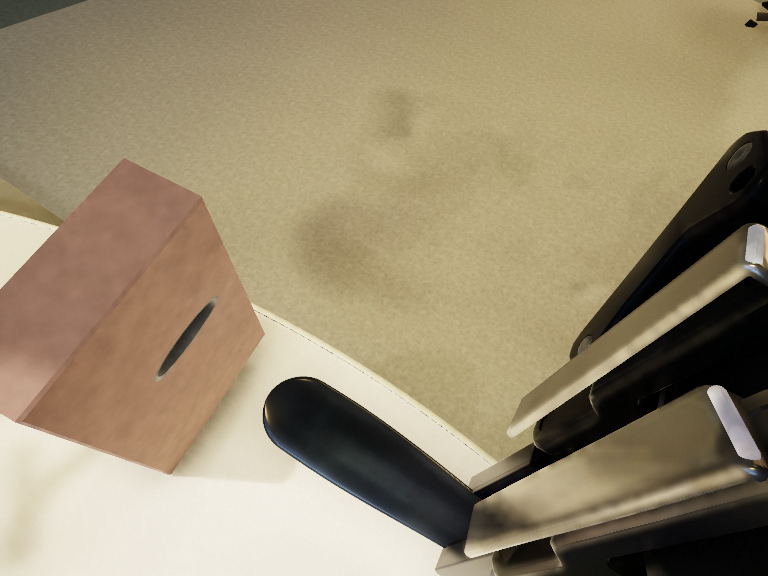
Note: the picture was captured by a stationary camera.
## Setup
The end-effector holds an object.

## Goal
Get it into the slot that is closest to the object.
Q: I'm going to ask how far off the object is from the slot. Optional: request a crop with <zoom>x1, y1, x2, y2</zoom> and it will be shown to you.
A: <zoom>90, 126, 540, 576</zoom>
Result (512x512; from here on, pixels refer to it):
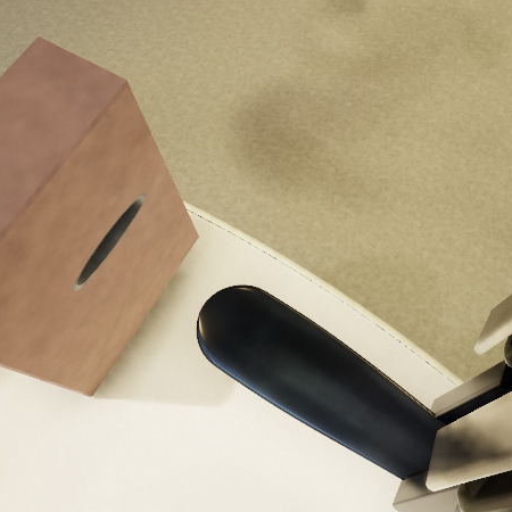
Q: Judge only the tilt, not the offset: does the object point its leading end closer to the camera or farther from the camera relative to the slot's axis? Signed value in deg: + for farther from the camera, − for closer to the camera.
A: -9
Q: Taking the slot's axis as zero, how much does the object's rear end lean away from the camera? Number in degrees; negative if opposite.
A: 9
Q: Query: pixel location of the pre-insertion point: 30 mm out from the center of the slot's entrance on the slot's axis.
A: (228, 304)
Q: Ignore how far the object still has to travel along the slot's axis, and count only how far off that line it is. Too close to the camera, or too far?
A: Too far.
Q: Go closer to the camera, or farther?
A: Closer.
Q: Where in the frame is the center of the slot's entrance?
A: (110, 240)
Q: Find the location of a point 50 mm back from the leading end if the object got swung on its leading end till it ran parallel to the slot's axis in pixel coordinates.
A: (403, 414)
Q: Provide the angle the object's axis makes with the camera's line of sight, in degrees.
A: 84°
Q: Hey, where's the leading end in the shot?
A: (204, 304)
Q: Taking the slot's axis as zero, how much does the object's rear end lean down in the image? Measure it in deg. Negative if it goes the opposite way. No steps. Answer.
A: 4
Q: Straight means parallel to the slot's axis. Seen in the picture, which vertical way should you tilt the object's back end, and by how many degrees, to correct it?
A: Up, 4°
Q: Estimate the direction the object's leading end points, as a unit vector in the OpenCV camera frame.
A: [-0.84, -0.54, 0.03]
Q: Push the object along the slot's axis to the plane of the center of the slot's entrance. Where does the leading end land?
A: (121, 259)
